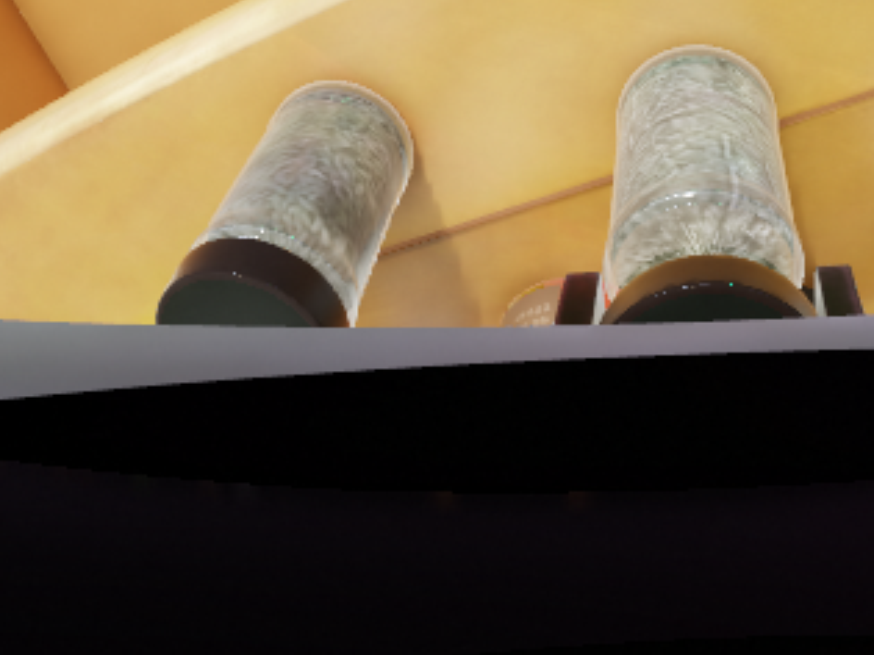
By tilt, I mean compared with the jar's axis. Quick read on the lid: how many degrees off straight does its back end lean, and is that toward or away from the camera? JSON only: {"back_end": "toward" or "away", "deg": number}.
{"back_end": "toward", "deg": 14}

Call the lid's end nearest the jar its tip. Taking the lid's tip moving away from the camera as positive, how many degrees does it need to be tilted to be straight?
-14°

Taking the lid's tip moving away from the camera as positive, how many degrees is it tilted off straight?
14°

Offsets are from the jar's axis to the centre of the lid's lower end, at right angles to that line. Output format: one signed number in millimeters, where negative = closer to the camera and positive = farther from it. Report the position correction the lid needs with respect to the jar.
4.7

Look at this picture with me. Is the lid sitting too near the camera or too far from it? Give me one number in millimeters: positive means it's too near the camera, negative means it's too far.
+4.7 mm
